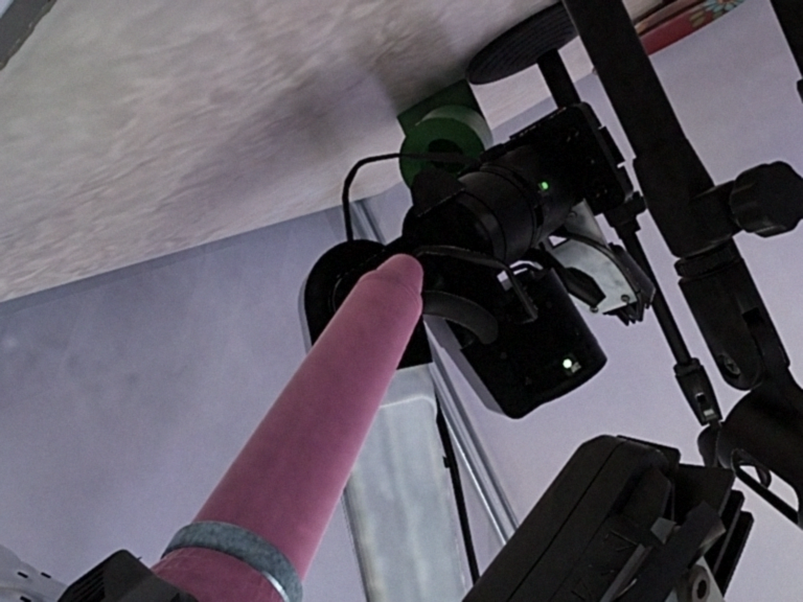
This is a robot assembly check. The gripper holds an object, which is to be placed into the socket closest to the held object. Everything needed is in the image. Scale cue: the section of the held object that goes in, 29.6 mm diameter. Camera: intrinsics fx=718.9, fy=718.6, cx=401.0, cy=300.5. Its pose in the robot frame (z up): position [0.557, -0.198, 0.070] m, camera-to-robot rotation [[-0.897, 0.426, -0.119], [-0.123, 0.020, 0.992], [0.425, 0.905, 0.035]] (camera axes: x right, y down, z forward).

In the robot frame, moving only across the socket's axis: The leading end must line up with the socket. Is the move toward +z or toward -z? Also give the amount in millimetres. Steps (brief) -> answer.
Move to the right ≈ -14.5 mm, along [-0.82, -0.30, 0.48]
Move toward the bottom of the picture ≈ -3.6 mm, along [0.34, 0.41, 0.85]
z: -14.5 × 0.48 + -3.6 × 0.85 = -10.0 mm
So: 10.0 mm -z
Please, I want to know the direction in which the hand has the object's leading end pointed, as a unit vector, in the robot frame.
[-0.55, 0.77, -0.33]
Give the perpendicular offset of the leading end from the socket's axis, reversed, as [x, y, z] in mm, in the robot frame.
[10.7, 2.9, -10.0]
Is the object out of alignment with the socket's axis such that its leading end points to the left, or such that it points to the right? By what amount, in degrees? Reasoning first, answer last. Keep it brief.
Leading end at [405, 269]
50 mm back along its center line: [371, 331]
If it were straight, that would be at [379, 314]
The difference has a component of 8.9 px to the left
At about 2.53 px/mm, that's 8.9 / 2.53 = 3.5 mm
Its back end leans asin(3.5 / 50) = 4° that way, so its leading end points to the right
So: 4 deg right
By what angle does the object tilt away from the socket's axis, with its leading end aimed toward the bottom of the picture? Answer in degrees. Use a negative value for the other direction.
-9
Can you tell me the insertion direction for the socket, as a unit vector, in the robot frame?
[-0.45, 0.86, -0.23]
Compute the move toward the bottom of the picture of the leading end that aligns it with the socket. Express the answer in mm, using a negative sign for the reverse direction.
-3.6
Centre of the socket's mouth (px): [442, 162]
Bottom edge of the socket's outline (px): [441, 185]
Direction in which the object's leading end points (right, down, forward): [0.27, -0.52, 0.82]
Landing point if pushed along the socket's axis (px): [462, 168]
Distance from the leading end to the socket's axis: 15.0 mm
